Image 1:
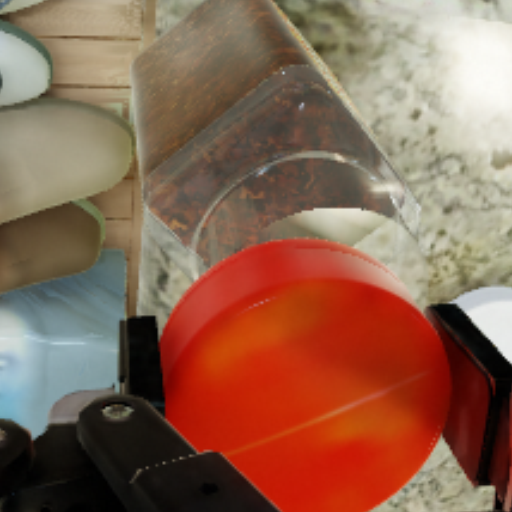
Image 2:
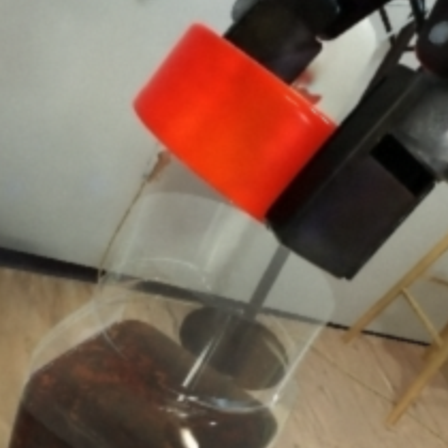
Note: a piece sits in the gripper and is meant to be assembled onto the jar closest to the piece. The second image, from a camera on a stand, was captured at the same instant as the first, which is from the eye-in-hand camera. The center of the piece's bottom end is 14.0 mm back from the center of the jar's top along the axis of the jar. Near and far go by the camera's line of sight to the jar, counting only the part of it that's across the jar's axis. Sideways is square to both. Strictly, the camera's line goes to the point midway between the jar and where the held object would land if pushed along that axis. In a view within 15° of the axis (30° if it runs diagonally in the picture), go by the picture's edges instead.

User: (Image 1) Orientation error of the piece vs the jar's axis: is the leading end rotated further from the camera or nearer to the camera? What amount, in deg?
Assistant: 13 degrees further
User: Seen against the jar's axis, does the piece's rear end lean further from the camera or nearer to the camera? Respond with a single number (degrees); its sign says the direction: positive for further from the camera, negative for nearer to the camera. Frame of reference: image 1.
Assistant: -13
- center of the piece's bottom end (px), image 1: [291, 364]
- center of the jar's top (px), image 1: [320, 306]
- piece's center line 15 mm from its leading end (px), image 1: [305, 400]
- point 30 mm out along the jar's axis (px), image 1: [355, 401]
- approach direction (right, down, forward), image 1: [-0.07, -0.57, 0.82]
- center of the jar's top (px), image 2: [236, 253]
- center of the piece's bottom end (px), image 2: [236, 175]
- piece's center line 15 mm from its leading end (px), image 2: [279, 121]
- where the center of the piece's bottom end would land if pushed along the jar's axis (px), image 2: [210, 228]
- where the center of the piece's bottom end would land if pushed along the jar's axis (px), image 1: [279, 321]
